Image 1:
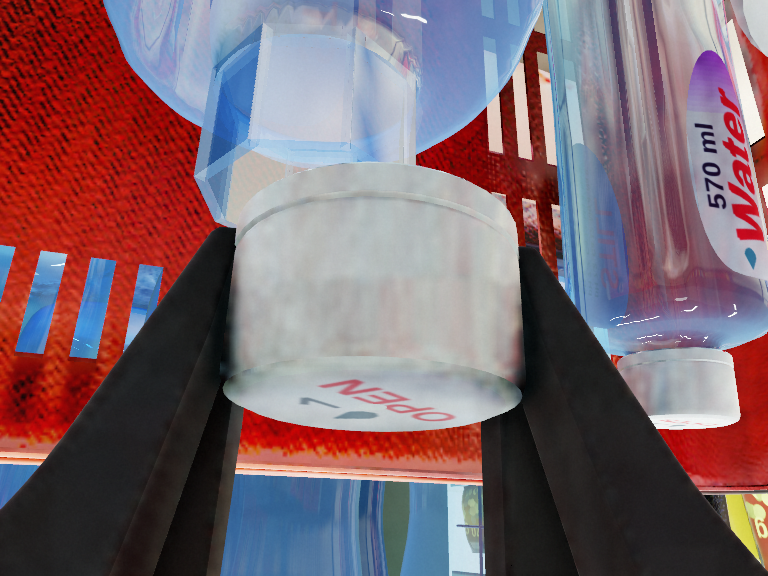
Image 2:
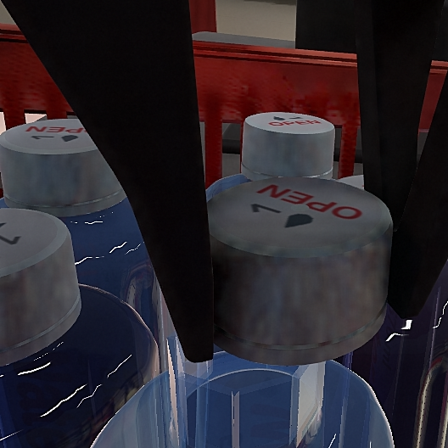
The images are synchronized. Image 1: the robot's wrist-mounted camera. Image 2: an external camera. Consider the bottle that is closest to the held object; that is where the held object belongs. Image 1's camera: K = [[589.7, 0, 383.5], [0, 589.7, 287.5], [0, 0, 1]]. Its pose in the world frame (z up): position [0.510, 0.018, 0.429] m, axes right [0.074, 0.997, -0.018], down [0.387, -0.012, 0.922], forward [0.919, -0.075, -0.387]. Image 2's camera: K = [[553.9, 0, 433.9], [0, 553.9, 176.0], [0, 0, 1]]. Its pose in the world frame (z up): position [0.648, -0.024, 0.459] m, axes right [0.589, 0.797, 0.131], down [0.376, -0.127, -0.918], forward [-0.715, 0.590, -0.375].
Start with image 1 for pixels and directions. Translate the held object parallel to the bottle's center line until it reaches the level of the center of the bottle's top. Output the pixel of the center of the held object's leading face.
(378,206)

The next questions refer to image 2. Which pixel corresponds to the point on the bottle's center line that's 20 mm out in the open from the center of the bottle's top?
(249,238)

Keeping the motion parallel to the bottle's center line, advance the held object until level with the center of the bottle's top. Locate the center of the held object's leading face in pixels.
(295,327)

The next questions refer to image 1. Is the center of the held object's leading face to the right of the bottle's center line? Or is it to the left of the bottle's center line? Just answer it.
right

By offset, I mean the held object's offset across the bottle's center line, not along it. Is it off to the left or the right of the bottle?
right

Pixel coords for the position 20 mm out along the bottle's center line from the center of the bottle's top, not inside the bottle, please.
(296,365)

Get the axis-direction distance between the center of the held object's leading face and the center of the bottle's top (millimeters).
4.7

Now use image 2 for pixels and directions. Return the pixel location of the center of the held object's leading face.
(296,306)

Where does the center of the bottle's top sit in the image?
(248,338)

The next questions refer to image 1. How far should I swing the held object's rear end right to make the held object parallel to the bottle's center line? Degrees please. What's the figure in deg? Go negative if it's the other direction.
0

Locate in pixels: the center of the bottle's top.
(308,204)

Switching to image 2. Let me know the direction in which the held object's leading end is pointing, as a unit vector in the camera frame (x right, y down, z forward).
[-0.12, 0.93, 0.36]

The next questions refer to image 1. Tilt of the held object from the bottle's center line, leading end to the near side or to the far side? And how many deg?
1° to the far side

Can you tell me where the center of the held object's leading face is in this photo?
(377,241)

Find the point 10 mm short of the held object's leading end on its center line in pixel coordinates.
(375,320)

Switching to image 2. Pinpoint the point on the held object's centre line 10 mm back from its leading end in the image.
(298,257)

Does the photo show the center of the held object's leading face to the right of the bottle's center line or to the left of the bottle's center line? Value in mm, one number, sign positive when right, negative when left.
8.0
